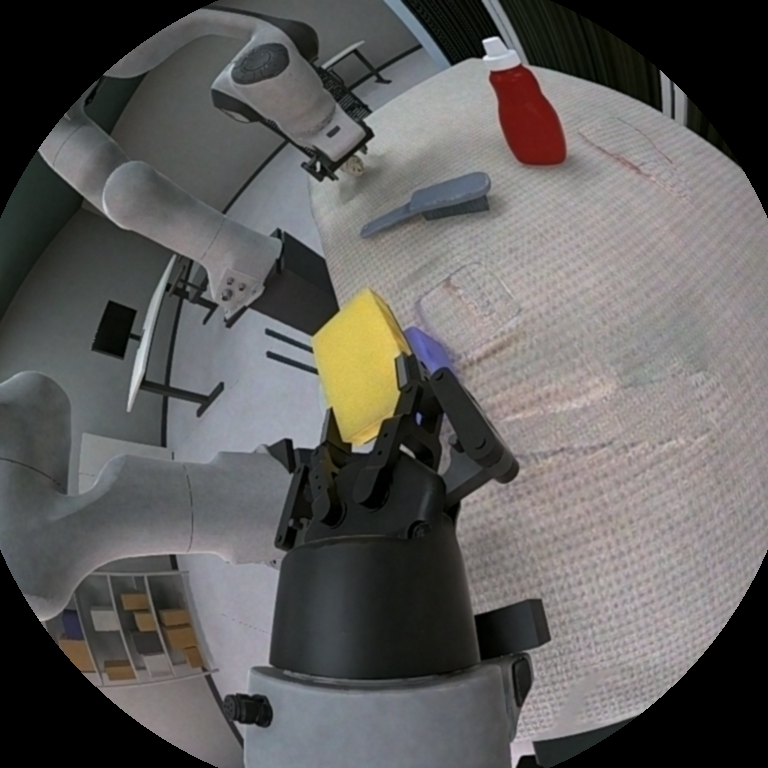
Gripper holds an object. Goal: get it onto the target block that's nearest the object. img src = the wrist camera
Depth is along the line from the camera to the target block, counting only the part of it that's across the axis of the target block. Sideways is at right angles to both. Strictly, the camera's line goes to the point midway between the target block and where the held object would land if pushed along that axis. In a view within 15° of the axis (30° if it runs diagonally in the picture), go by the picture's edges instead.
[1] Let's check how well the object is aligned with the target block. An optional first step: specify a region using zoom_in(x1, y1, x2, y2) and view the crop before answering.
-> zoom_in(300, 310, 510, 520)
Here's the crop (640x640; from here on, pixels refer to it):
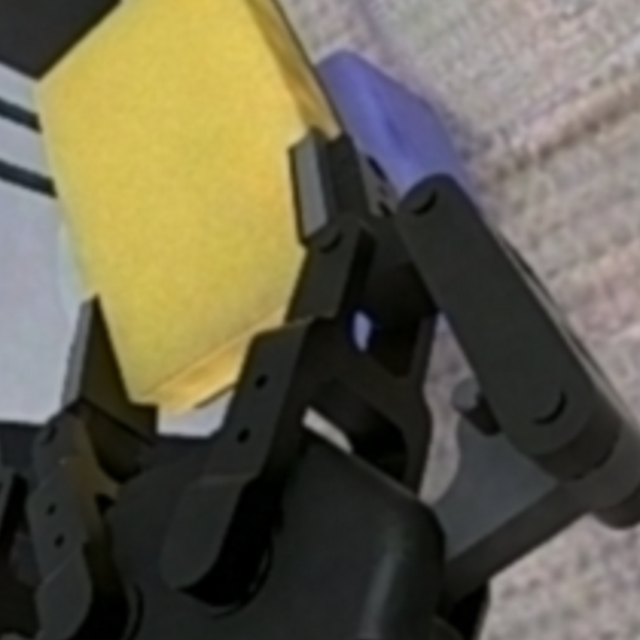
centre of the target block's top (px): (282, 207)
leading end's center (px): (235, 184)
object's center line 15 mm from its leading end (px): (198, 168)
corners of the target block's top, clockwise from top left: (158, 171), (341, 41), (440, 254), (222, 377)
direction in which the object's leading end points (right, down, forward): [0.58, 0.24, 0.78]
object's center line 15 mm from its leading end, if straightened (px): (199, 168)
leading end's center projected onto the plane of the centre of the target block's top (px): (266, 199)
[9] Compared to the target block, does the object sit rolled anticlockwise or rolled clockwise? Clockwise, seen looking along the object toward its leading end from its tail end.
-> anticlockwise
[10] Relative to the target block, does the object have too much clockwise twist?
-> No.
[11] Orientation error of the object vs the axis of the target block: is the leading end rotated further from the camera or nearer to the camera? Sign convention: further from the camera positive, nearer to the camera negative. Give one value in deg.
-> -2
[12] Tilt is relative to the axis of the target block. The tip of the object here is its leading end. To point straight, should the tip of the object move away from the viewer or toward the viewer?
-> away
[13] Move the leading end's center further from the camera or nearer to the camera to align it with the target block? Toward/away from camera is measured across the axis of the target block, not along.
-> nearer
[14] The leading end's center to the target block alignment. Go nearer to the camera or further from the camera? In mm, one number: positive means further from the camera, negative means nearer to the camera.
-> -6.1
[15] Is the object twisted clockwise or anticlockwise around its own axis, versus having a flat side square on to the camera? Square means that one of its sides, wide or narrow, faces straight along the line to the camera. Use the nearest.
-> clockwise
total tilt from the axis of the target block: 2 degrees
